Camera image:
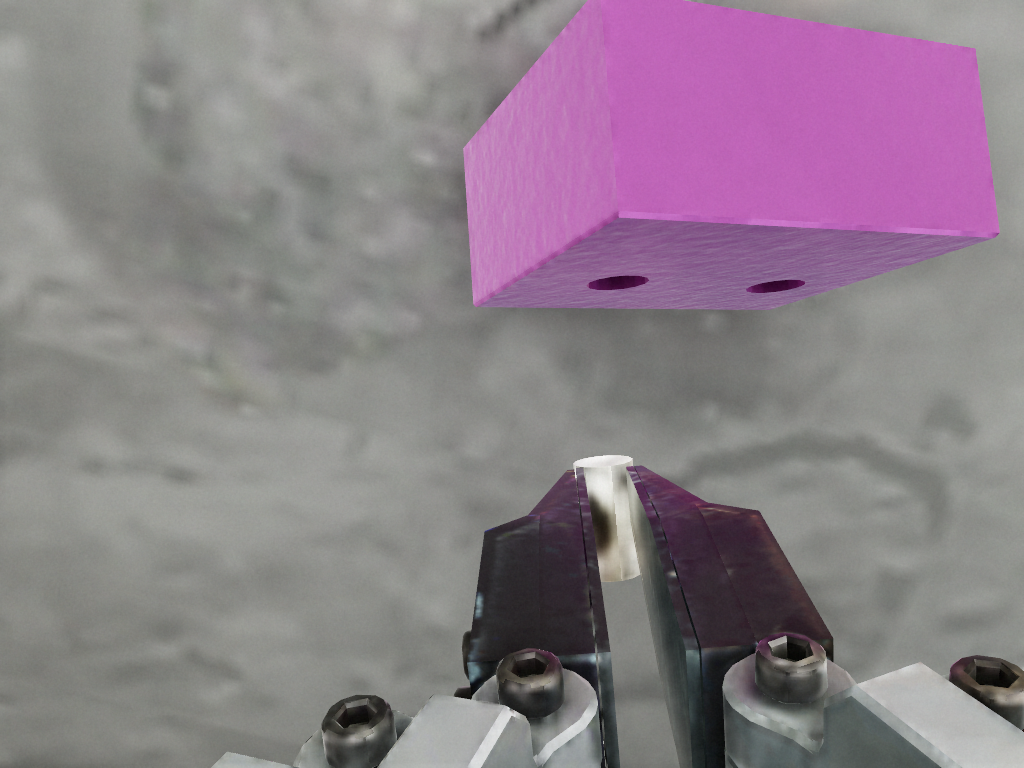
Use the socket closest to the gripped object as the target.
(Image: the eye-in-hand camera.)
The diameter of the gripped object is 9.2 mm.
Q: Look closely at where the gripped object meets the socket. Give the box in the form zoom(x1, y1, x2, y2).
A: zoom(300, 190, 830, 720)
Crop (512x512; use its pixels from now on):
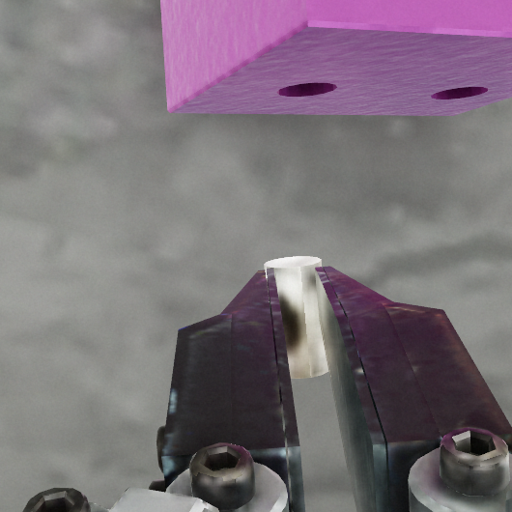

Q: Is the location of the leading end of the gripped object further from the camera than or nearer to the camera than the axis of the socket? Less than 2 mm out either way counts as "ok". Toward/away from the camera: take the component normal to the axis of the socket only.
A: Nearer

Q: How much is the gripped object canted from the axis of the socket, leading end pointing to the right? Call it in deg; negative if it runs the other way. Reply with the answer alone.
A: -1

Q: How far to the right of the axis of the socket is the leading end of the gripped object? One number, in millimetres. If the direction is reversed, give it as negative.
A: -4.6

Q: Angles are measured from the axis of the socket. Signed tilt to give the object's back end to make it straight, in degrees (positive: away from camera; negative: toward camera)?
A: -11°

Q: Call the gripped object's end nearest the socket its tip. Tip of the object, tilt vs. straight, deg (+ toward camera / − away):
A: 11°

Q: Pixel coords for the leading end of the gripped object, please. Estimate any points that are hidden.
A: (292, 261)

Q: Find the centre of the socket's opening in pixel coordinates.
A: (306, 89)

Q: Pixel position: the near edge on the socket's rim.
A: (306, 83)

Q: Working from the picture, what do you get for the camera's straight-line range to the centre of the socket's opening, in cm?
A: 14.5 cm

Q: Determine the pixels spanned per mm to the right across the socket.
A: 5.9

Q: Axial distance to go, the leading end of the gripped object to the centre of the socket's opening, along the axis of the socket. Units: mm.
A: 29.1 mm

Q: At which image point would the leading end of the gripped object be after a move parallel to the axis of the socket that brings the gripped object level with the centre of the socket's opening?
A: (278, 83)

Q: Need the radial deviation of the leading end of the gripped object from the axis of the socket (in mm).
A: 8.1 mm
